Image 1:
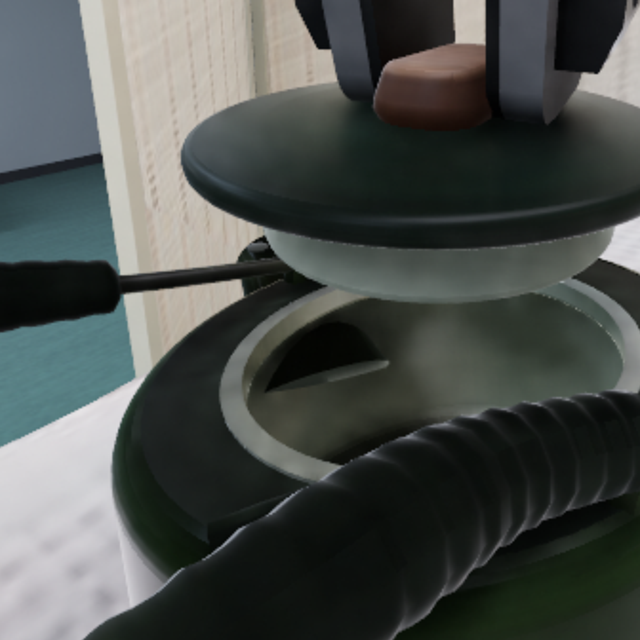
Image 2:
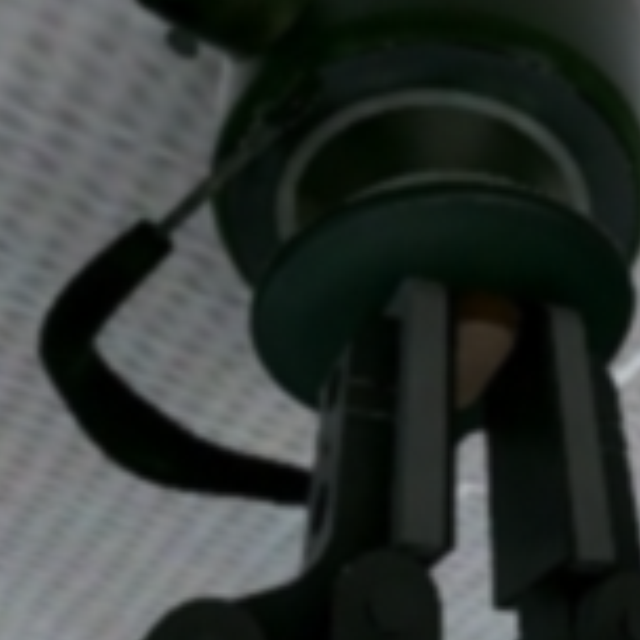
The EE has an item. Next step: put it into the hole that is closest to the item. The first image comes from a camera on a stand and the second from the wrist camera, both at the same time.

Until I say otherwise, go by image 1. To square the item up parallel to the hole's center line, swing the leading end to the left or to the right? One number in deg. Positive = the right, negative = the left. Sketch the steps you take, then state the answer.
Leading end at (441, 216)
20 mm back along its center line: (440, 67)
If it were straight, that would be at (428, 65)
The difference has a component of 11.3 px to the right
At about 8.06 px/mm, that's 11.3 / 8.06 = 1.4 mm
Its back end leans asin(1.4 / 20) = 4° that way, so its leading end points to the left
Answer: 4

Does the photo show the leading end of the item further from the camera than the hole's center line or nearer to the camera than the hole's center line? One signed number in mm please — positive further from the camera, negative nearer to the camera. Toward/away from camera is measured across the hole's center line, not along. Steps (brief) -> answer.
Image 1: leading end at (441, 216), hole at (434, 337)
Image 2: leading end at (442, 270), hole at (433, 226)
Let g be the gap along the axis, d the offset away from image 1's camera, and s the offset to the right in image 1
s ≈ 2.6 mm
In image 1 it looks 16.7 mm out along the axis: 0.87 g + 0.5 d - 0.01 s = 16.7
In image 2 it looks 7.5 mm out along the axis: 0.63 g - 0.76 d - 0.13 s = 7.5
Solving: g = 17.0 mm, d = 3.8 mm
Answer: 3.8

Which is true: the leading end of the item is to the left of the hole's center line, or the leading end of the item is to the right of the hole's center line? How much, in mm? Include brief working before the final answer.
Leading end at (441, 216), hole at (434, 337)
Gap along the axis ≈ 17.0 mm
Pushed straight in, it lands at (450, 323)
Its miss has a component of 17.5 px to the right
Scale that way ≈ 6.69 px/mm
Offset = 17.5 / 6.69 = 2.6 mm
Answer: 2.6 mm right

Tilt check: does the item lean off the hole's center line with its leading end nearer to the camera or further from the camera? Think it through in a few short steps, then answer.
If it were straight, the item would be seen about 72° from end-on
It's seen about 66° from end-on
Its back end leans 72 - 66 = 6° nearer to the camera, so its leading end points further from the camera
Answer: further
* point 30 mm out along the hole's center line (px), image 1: (413, 128)
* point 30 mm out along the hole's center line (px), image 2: (426, 343)
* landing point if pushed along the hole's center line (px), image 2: (445, 208)

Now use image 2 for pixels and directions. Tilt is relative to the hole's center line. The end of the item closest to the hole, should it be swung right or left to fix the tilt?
It should be swung right.

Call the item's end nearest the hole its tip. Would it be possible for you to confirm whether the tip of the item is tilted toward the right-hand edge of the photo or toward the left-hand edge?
It is tilted toward the left-hand edge.

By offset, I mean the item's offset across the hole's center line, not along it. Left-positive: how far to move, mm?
2.0 mm

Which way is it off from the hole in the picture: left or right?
Right
